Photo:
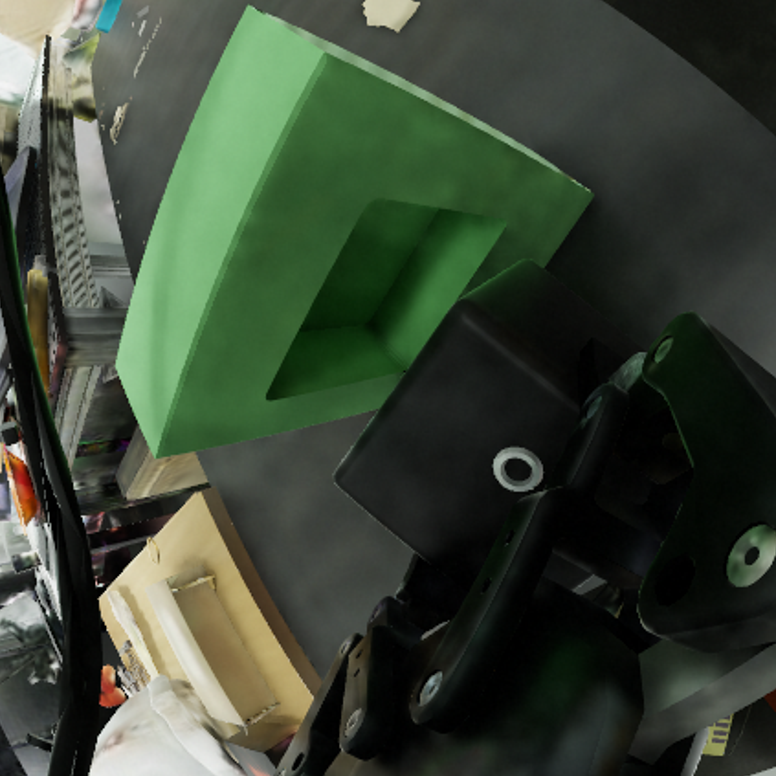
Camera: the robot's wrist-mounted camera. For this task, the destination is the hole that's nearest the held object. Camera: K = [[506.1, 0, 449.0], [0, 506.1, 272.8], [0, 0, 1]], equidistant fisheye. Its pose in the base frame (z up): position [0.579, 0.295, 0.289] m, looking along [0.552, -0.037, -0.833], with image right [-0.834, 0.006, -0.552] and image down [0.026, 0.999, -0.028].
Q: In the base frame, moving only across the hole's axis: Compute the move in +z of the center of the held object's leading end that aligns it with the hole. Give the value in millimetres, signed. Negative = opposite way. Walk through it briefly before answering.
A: Move right ≈ 2.5 mm, along [-0.55, -0.68, -0.49]
Move away from the camera ≈ -7.1 mm, along [0.31, 0.38, -0.87]
z: 2.5 × -0.49 + -7.1 × -0.87 = 5.0 mm
Answer: 5.0
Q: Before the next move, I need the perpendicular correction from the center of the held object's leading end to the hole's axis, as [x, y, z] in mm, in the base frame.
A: [-3.5, -4.4, 5.0]
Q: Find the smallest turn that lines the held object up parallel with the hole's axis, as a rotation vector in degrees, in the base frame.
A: [10, 12, 1]
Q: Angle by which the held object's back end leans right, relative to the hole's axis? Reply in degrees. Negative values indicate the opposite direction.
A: 7
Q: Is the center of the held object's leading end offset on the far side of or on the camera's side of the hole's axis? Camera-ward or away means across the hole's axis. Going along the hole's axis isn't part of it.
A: far side
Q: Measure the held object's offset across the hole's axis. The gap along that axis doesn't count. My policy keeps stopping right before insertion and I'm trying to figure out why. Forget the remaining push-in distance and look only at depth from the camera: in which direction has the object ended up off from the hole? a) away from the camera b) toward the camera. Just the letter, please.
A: a
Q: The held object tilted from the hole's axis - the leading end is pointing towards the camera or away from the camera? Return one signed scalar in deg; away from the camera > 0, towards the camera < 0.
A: -15
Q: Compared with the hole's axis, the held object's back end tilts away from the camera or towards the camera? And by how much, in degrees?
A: 15 deg away
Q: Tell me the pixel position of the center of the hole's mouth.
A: [394, 305]
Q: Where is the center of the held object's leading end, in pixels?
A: [434, 359]
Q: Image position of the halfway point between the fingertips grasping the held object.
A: [531, 443]
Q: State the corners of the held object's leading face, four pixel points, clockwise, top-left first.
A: [461, 288], [524, 255], [420, 397], [327, 477]
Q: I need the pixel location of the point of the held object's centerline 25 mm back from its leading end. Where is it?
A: [494, 407]
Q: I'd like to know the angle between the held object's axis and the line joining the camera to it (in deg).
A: 83
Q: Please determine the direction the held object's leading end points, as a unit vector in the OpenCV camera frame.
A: [-0.77, -0.60, 0.20]
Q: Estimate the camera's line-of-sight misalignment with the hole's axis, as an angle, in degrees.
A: 61
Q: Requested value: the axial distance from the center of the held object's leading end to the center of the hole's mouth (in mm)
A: 20.8
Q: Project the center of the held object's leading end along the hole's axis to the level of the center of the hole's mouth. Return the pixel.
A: [395, 317]
